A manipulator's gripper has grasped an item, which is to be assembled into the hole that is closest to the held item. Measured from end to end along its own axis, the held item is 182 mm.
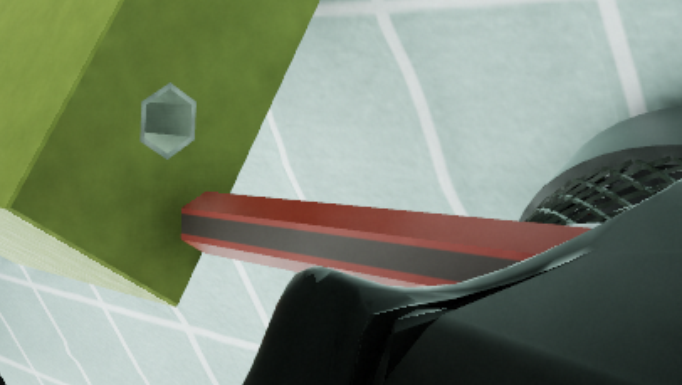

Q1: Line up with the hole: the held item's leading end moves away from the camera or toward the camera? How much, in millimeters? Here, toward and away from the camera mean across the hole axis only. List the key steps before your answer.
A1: Leading end at (205, 222), hole at (168, 121)
Gap along the axis ≈ 7.0 mm
Pushed straight in, it lands at (173, 216)
Its miss has a component of 19.0 px away from the camera
Scale that way ≈ 6.07 px/mm
Offset = 19.0 / 6.07 = 3.1 mm
Answer: Toward, 3.1 mm
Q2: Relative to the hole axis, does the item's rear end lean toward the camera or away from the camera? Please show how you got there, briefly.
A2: Leading end at (205, 222)
50 mm back along its center line: (443, 257)
If it were straight, that would be at (520, 278)
The difference has a component of 68.8 px toward the camera
At about 6.47 px/mm, that's 68.8 / 6.47 = 10.6 mm
Its rear end leans asin(10.6 / 50) = 12° that way, so its leading end points away from the camera
Answer: Toward
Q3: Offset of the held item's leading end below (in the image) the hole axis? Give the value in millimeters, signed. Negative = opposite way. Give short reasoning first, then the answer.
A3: Leading end at (205, 222), hole at (168, 121)
Gap along the axis ≈ 7.0 mm
Pushed straight in, it lands at (173, 216)
Its miss has a component of 94.3 px down in the image
Scale that way ≈ 7.55 px/mm
Offset = 94.3 / 7.55 = 12.5 mm
Answer: 12.5
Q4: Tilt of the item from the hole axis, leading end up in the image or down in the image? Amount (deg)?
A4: Down, 2°
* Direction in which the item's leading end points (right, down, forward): [-0.54, 0.08, 0.84]
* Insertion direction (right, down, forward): [-0.70, 0.01, 0.71]
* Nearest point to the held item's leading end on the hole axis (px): (200, 123)
